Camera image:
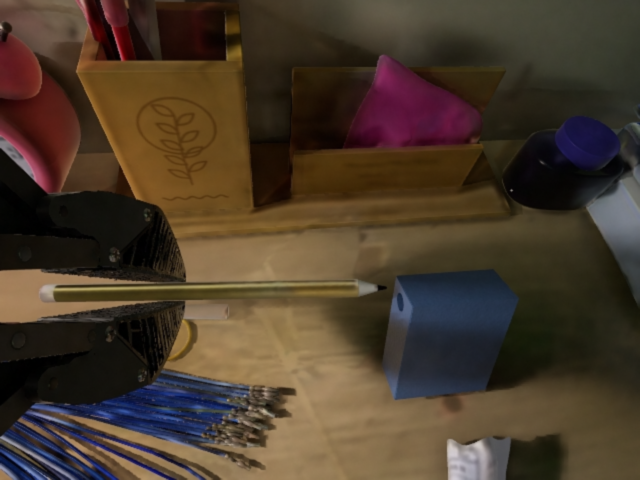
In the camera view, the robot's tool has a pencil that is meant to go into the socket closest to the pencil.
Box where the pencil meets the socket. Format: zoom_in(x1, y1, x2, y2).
zoom_in(340, 230, 440, 330)
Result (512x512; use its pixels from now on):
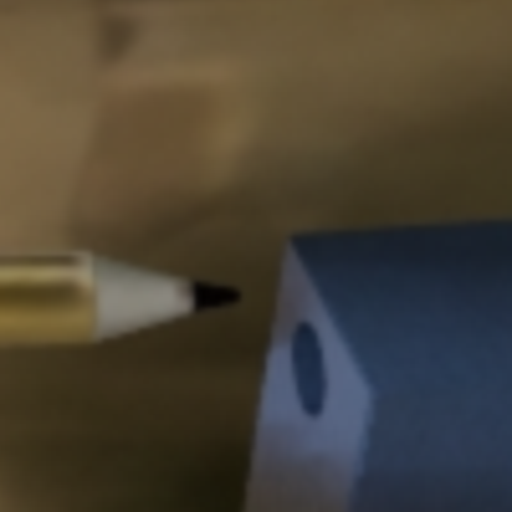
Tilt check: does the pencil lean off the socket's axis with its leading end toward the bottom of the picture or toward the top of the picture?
Down
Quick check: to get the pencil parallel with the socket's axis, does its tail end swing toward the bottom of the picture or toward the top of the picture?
Down
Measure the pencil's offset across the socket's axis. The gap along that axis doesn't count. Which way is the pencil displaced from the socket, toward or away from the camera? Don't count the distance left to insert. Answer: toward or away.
toward
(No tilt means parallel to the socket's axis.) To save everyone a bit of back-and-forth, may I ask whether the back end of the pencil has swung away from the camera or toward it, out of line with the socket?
Away
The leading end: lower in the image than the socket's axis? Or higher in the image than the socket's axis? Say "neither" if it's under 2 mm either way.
Higher
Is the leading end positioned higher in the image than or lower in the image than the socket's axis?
Higher
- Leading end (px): (242, 295)
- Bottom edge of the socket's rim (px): (313, 418)
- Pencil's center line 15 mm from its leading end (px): (84, 298)
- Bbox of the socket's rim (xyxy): [292, 320, 325, 418]
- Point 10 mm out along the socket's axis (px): (208, 376)
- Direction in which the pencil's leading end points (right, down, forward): [1.00, -0.01, 0.03]
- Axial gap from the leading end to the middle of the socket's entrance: 6.7 mm
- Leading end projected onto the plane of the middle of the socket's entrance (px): (310, 290)
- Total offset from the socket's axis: 7.9 mm
